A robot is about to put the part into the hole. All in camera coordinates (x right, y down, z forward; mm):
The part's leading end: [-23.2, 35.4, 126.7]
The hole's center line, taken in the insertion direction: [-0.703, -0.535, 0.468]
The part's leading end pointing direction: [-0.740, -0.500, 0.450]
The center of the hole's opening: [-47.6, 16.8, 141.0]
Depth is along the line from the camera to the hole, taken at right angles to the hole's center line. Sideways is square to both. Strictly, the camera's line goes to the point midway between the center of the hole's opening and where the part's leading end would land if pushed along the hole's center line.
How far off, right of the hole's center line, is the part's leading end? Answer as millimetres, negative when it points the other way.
0.6
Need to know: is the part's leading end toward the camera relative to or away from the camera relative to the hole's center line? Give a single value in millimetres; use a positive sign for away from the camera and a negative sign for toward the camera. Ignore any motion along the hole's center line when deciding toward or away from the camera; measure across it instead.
1.7
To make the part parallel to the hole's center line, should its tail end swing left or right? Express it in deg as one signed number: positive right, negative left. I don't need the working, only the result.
-3
